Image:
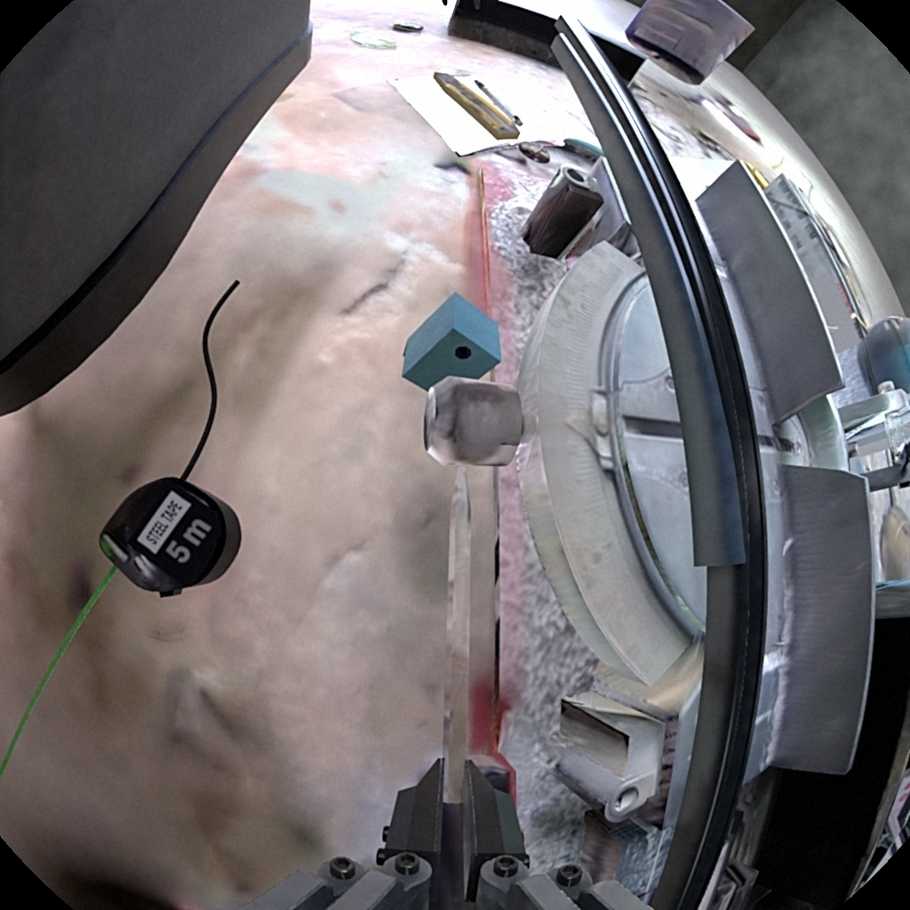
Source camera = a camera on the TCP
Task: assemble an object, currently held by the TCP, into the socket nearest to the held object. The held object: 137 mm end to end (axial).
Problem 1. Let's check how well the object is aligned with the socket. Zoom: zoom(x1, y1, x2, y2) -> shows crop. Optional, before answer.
zoom(350, 250, 640, 540)
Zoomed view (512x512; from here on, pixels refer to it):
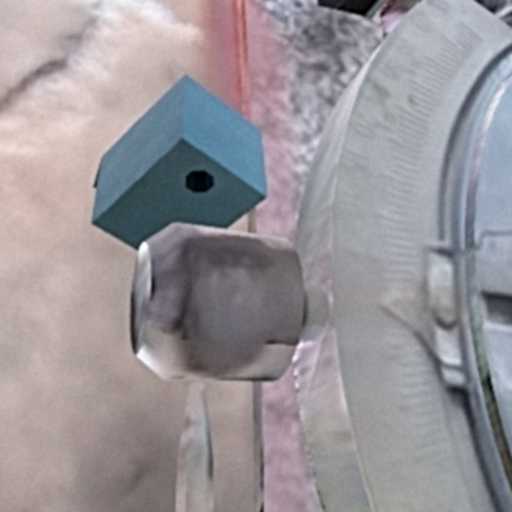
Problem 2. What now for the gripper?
Swing the object's tail end 3° to the near side, pivoting on its leading end. Move the object 6.5 mm to the near side. Then guide it straight in.
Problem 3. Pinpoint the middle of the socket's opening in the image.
[199, 181]
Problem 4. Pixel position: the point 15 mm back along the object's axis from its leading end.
[196, 438]
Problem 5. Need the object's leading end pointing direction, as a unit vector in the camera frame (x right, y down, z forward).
[0.02, -0.84, 0.54]
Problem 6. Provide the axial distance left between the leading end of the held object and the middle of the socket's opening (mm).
71.7
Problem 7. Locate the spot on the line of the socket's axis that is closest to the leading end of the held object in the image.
[197, 370]
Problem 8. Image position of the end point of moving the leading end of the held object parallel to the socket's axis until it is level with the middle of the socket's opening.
[198, 197]
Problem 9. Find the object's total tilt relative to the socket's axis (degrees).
3
